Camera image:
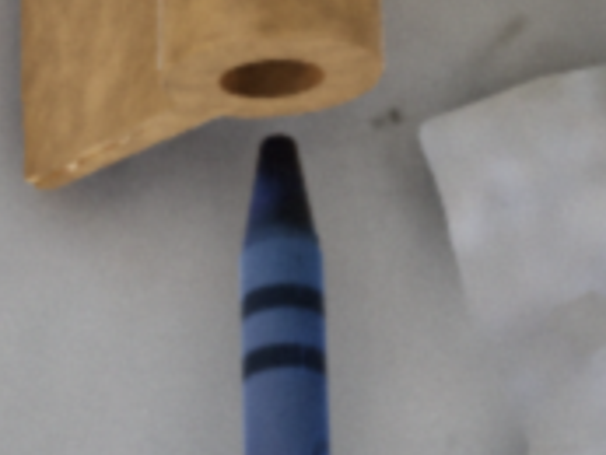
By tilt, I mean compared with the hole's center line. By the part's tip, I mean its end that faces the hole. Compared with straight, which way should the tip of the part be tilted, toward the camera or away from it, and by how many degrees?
Toward the camera, 12°
